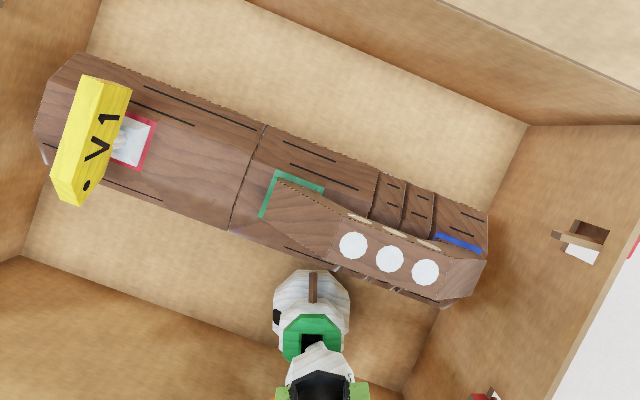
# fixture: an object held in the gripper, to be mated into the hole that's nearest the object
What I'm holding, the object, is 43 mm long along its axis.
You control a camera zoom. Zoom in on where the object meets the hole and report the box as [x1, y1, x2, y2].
[270, 290, 370, 390]
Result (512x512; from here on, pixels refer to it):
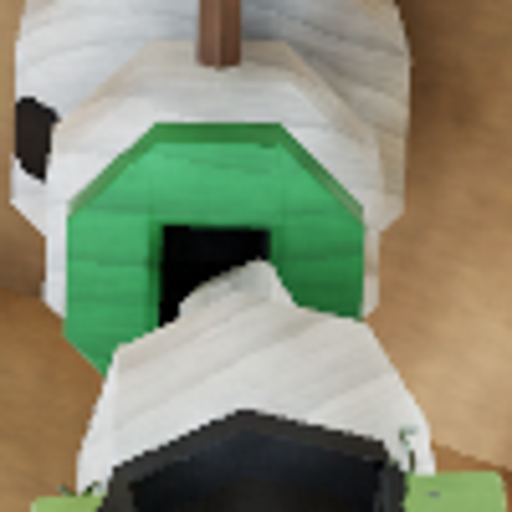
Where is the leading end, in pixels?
(245, 295)
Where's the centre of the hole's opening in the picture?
(214, 284)
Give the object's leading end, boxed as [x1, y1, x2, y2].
[190, 247, 300, 342]
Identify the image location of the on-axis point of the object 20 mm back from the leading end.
(254, 467)
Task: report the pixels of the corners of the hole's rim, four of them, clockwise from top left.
(154, 224), (278, 227), (273, 342), (150, 340)
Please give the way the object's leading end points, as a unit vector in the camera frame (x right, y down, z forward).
[-0.04, -0.31, 0.95]
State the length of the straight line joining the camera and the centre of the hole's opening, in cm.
19.5 cm
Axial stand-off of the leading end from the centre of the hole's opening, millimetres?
4 mm
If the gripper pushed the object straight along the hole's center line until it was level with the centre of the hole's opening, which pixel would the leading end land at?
(244, 273)
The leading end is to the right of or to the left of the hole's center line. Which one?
Right
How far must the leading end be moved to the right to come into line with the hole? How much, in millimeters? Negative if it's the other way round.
-3
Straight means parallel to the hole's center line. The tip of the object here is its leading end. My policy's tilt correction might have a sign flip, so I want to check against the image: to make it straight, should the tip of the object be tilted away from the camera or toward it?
The tip should be tilted away from the camera.
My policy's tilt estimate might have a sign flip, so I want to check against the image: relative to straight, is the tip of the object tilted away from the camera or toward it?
The tip is tilted toward the camera.
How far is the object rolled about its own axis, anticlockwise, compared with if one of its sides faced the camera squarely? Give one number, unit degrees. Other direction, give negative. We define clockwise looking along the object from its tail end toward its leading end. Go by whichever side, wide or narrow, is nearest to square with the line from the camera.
25.3
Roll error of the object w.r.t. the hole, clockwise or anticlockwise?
Anticlockwise
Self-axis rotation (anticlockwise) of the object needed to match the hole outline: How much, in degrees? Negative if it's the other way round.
-30.2
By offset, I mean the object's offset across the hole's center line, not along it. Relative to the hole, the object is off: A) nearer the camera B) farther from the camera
A
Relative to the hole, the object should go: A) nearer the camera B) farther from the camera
B
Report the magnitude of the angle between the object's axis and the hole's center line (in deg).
8.7 degrees
